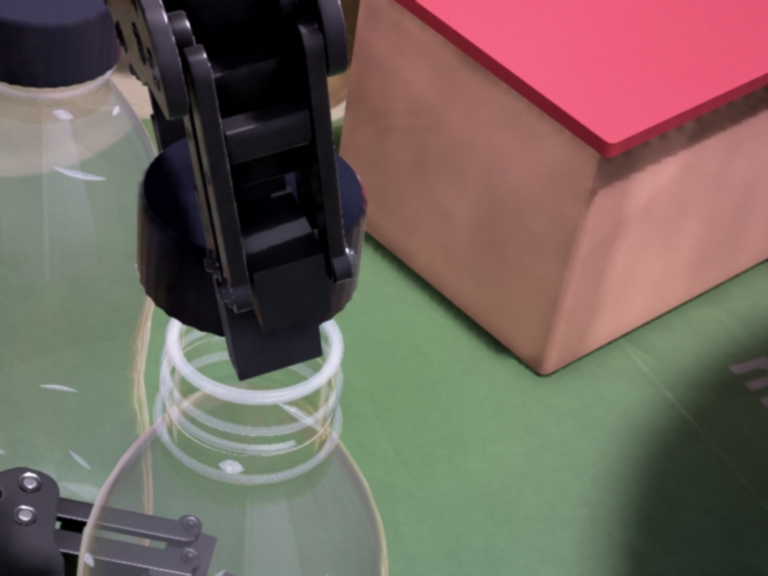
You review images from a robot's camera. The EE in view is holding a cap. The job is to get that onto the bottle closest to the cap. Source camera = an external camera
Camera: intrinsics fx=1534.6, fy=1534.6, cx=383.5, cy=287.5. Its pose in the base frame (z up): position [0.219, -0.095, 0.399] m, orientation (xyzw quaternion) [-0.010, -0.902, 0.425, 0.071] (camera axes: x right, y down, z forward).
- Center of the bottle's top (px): (255, 336)
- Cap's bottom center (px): (249, 266)
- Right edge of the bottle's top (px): (344, 343)
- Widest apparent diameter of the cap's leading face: 222 px
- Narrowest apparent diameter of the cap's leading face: 138 px
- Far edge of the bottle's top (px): (259, 279)
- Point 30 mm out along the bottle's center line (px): (266, 208)
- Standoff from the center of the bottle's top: 1.57 cm
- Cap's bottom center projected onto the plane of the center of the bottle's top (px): (243, 331)

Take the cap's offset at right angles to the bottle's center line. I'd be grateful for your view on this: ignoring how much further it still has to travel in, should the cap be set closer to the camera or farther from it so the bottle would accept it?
closer

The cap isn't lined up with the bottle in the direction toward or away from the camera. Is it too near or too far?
Too far

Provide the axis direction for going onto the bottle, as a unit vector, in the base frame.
[0.00, 0.00, -1.00]

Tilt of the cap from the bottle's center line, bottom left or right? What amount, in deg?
1° right

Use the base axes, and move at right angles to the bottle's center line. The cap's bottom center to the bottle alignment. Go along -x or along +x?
-x

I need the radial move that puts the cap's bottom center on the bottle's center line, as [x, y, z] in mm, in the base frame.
[-2.2, 1.3, 0.0]

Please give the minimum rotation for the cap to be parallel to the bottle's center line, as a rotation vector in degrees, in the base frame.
[0, -1, 0]

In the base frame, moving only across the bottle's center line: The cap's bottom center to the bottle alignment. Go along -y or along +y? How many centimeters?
0.13 cm +y

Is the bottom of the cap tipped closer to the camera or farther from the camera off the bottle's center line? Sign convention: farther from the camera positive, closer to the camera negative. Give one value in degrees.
0

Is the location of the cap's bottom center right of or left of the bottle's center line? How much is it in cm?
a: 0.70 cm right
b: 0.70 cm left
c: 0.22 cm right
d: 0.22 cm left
d
